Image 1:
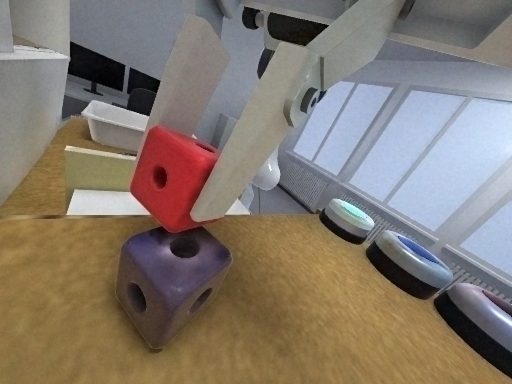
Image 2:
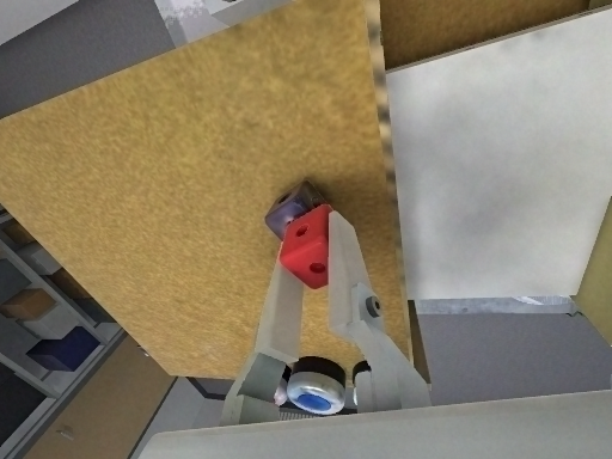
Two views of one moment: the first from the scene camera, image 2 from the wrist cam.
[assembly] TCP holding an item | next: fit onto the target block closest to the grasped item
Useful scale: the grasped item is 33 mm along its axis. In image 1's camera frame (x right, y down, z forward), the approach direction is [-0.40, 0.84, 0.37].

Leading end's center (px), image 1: (178, 208)
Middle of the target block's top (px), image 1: (185, 246)
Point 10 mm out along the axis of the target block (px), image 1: (191, 228)
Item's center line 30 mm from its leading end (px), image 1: (202, 154)
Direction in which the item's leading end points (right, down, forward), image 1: [-0.47, 0.85, 0.24]
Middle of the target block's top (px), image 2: (293, 228)
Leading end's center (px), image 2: (321, 229)
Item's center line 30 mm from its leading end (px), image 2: (317, 264)
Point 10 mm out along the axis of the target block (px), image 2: (290, 236)
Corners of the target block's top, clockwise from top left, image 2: (261, 221), (296, 198), (327, 235), (291, 253)
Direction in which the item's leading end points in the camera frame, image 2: [0.11, -0.66, 0.75]
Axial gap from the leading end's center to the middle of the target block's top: 4.7 mm
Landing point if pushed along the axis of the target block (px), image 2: (322, 225)
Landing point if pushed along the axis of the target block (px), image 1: (176, 216)

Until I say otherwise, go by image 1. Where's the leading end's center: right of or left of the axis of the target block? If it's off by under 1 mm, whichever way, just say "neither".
Left

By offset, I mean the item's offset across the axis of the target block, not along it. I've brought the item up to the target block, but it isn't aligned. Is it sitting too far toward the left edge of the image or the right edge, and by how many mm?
The left edge, 7.7 mm

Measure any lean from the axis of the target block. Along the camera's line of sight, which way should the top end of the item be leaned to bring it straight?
Toward the camera

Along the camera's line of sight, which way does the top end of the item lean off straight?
Away from the camera

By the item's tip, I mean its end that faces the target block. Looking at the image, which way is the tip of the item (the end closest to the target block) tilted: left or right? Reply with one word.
left

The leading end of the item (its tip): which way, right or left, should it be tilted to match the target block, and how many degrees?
Right, 5.9°

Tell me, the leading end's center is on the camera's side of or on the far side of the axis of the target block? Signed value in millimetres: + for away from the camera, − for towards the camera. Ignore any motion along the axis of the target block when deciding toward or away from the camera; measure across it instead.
19.0

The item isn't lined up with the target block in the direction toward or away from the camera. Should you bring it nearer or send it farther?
Nearer

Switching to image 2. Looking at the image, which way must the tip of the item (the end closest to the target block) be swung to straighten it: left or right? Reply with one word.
right
